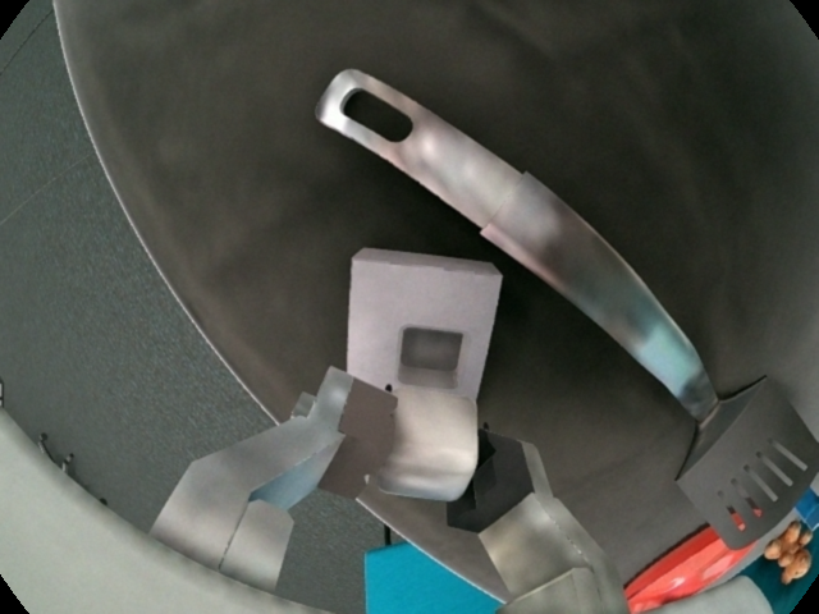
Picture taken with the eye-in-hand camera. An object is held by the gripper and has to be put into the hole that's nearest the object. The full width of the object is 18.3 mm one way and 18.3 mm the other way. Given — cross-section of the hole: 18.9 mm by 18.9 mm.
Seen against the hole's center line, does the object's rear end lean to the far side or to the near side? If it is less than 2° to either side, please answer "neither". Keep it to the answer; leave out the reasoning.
Far side

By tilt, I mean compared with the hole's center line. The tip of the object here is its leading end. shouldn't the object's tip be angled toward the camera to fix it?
no

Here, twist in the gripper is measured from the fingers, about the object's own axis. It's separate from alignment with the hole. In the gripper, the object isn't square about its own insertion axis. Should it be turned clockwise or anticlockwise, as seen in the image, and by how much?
clockwise, 21.3°

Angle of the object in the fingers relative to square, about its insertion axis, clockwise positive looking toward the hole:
-21.3°

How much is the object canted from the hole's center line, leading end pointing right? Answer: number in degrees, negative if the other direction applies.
4.0
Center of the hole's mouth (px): (431, 359)
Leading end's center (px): (429, 411)
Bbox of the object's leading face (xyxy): [389, 381, 477, 436]
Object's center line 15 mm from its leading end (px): (423, 470)
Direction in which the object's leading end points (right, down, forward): [0.12, -0.55, 0.82]
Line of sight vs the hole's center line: 28.1°

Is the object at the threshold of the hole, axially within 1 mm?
No
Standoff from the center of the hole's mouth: 25.4 mm
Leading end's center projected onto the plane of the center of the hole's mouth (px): (430, 358)
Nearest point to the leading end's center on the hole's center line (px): (431, 412)
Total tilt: 15.1°
